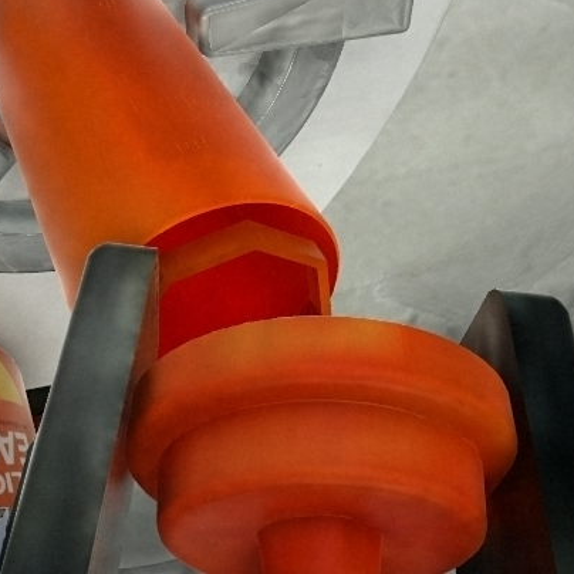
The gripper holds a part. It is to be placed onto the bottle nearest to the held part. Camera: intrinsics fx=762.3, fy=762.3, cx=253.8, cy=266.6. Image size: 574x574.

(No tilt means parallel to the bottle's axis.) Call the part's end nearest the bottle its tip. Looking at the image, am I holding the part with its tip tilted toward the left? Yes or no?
No

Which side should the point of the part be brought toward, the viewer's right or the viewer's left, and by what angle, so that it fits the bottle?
The viewer's left, 26°

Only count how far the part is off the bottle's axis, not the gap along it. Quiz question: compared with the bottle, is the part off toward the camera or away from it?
Toward it

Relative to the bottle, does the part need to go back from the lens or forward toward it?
Back from the lens, 11.3 mm.

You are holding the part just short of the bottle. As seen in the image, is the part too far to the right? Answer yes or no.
Yes

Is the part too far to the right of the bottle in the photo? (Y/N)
Y

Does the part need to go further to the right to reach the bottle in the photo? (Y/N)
N
